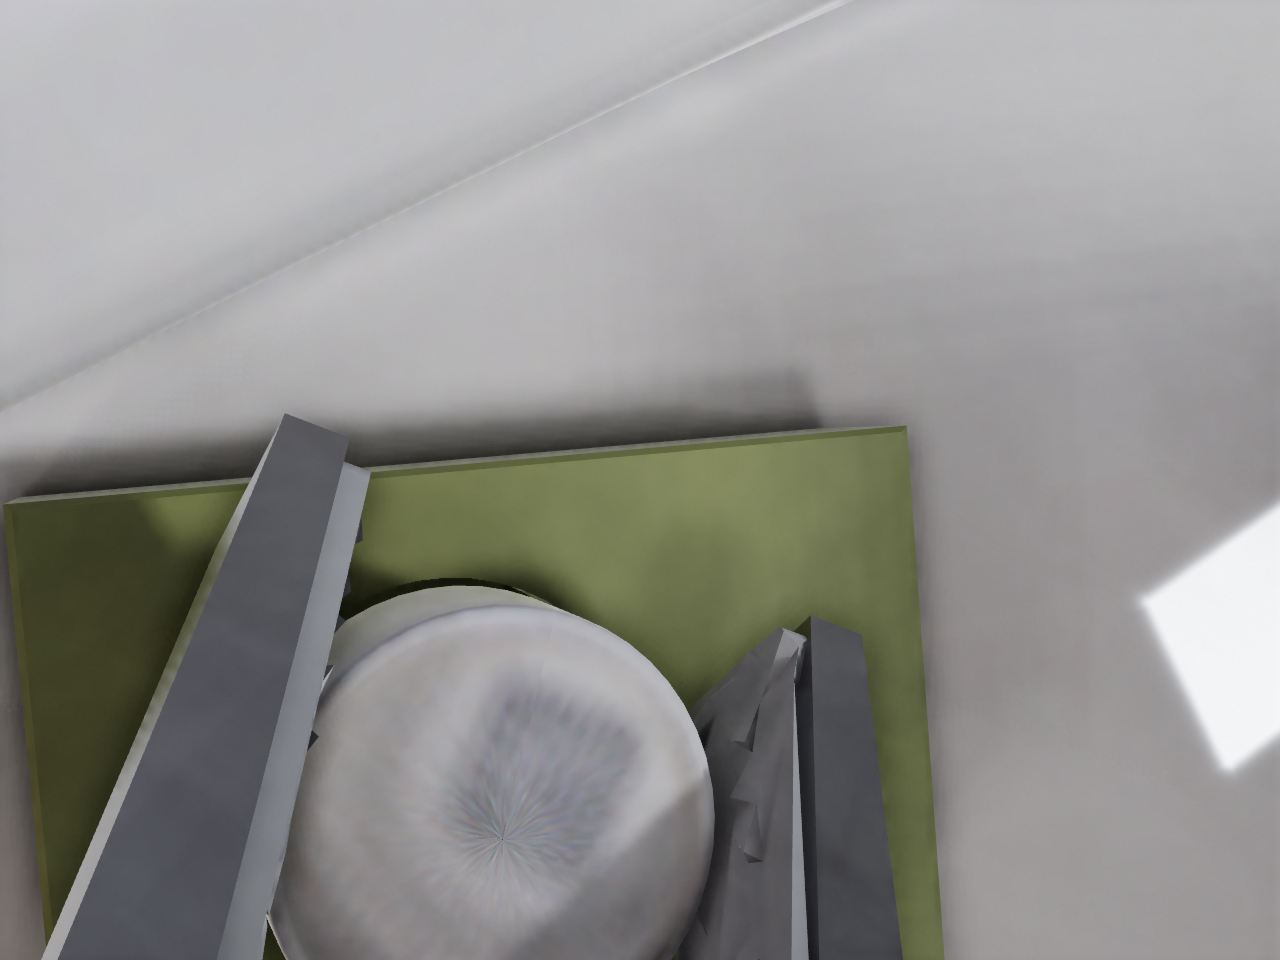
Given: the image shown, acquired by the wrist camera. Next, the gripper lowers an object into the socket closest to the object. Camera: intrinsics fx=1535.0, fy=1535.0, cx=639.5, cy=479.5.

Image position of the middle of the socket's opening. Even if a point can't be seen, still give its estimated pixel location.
(448, 785)
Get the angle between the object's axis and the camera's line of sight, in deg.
17°
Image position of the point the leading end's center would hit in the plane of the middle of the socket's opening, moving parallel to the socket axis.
(430, 767)
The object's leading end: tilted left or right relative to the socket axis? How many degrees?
Left, 1°
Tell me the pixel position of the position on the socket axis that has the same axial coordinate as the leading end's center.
(475, 814)
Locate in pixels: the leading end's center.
(455, 794)
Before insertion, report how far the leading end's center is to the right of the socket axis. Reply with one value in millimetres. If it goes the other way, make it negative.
-1.5
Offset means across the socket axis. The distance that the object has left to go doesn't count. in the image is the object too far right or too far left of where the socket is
too far left
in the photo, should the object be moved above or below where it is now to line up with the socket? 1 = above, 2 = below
2
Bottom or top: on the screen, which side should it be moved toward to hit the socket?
bottom
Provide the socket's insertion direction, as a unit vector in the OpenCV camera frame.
[-0.31, -0.02, 0.95]
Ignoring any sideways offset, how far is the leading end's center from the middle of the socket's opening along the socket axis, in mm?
9.9 mm
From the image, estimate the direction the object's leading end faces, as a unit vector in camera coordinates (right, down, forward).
[-0.33, -0.01, 0.94]
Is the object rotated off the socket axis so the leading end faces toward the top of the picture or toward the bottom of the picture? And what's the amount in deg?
0°
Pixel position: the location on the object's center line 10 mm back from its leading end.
(487, 825)
